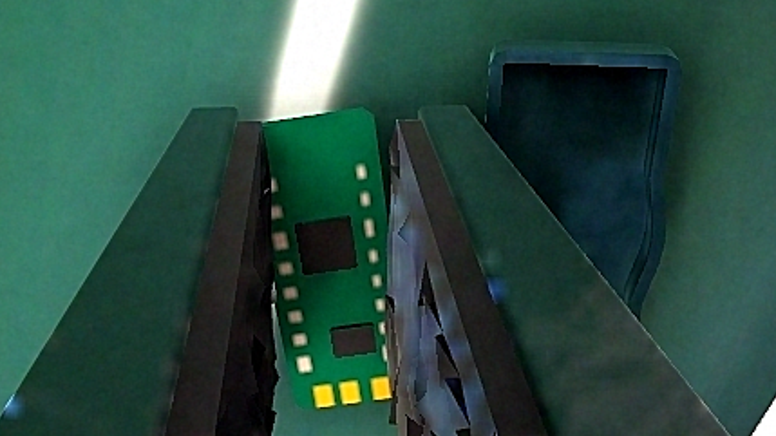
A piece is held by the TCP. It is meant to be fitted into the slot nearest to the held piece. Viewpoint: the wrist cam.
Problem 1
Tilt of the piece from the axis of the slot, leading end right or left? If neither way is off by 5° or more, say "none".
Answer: left
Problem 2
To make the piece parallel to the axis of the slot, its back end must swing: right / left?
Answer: left
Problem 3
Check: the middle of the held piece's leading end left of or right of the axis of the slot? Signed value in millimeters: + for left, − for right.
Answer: 19.9
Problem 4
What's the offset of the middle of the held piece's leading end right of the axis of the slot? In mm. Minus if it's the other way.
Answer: -19.9
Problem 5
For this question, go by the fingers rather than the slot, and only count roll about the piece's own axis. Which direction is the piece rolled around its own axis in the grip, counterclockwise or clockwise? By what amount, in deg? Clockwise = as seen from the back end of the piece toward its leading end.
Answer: 8° counterclockwise
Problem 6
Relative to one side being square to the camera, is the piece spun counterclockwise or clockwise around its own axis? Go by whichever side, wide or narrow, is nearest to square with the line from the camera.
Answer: counterclockwise
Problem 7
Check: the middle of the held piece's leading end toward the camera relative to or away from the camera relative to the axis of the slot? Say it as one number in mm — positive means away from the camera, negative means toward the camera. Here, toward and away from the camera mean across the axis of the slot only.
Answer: 3.9
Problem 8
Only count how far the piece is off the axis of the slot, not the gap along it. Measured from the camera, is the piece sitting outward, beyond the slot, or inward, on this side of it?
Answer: Outward
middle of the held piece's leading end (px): (331, 266)
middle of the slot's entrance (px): (563, 237)
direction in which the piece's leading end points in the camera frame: [-0.02, -0.46, 0.89]
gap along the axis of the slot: 4.7 mm
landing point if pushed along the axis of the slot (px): (339, 244)
